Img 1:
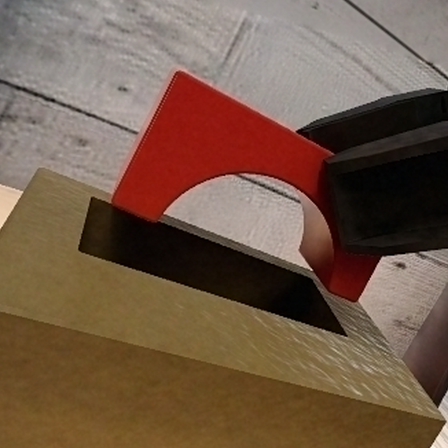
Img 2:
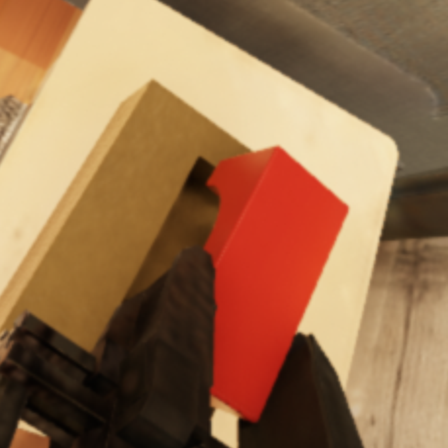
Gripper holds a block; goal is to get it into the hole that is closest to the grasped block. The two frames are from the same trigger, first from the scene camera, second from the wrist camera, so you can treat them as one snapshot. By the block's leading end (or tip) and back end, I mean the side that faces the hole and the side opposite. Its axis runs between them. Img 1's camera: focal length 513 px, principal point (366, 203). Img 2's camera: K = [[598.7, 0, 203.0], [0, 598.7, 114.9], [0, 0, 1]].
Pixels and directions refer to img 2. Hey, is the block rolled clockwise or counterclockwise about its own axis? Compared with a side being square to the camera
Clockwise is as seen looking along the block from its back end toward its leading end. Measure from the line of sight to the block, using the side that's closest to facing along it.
Clockwise
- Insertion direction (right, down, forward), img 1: [-0.50, 0.86, 0.11]
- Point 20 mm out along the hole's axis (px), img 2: (228, 272)
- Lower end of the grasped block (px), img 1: (237, 240)
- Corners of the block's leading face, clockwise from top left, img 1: (117, 175), (323, 263), (357, 305), (107, 206)
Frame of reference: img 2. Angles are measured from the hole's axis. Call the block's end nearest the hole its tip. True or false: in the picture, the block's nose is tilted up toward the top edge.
True
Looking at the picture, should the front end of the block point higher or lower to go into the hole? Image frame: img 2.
lower
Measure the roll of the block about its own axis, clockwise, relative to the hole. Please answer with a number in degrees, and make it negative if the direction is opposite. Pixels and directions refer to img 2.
3
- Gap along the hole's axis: 8 mm
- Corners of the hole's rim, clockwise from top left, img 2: (198, 155), (276, 209), (191, 406), (95, 352)
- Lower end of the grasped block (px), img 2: (207, 273)
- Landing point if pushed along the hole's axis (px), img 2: (194, 273)
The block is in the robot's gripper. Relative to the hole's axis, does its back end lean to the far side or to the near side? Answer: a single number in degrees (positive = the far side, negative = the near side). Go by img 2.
3
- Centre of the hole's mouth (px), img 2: (195, 273)
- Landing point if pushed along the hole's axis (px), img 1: (222, 268)
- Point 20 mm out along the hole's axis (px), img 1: (260, 198)
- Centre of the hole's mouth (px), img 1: (222, 267)
